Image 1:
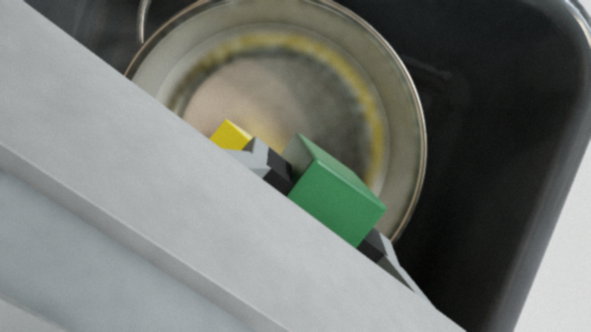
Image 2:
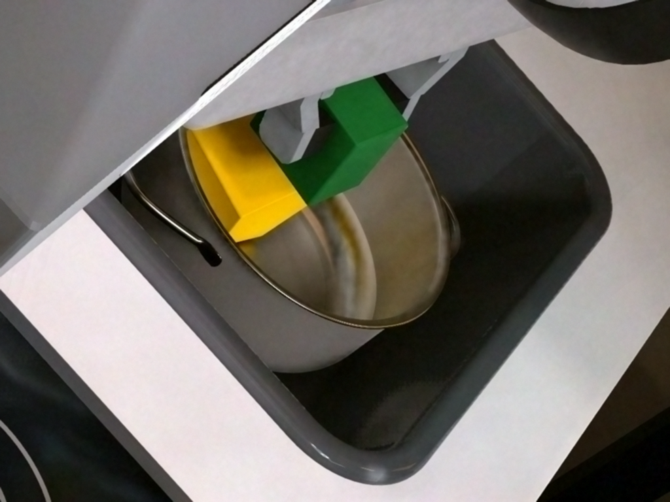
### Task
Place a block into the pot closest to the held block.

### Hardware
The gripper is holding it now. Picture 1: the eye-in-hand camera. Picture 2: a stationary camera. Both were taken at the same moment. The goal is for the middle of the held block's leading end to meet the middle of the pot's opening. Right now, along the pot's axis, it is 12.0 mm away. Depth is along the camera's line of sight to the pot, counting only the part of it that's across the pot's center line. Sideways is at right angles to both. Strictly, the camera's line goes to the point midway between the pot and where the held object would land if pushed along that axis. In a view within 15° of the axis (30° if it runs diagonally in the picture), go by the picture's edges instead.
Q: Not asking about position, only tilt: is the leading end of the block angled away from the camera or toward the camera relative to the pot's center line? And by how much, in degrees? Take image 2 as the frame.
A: 8.2 deg away

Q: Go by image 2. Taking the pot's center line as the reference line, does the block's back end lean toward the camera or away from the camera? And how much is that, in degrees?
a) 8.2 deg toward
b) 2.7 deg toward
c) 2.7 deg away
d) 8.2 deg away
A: a

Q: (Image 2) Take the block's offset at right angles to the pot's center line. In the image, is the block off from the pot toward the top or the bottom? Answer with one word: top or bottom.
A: top

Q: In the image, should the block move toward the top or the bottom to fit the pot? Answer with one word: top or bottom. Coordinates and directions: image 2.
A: bottom

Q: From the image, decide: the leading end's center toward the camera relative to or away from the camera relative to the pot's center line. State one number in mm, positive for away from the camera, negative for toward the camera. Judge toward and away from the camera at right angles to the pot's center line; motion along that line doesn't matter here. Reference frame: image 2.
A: -13.9

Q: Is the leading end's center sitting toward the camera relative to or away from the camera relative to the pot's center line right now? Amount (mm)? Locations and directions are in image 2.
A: 13.9 mm toward

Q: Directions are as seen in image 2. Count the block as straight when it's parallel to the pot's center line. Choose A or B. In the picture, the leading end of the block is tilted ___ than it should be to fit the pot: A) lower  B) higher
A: A

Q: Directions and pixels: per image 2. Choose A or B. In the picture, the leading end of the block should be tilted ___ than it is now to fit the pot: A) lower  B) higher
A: B

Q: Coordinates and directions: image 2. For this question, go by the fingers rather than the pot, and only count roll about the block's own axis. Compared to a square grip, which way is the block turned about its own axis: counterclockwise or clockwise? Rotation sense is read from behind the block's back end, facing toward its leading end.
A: counterclockwise
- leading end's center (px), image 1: (294, 193)
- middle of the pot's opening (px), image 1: (268, 152)
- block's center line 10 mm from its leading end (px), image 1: (298, 203)
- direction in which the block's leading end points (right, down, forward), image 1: [-0.13, -0.25, 0.96]
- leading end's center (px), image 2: (303, 155)
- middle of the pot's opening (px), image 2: (319, 178)
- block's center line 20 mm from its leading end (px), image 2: (329, 122)
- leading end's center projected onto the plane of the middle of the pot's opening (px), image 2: (283, 172)
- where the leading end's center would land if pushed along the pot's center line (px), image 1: (293, 189)

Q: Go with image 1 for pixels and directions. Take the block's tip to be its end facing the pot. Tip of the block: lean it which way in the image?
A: Right
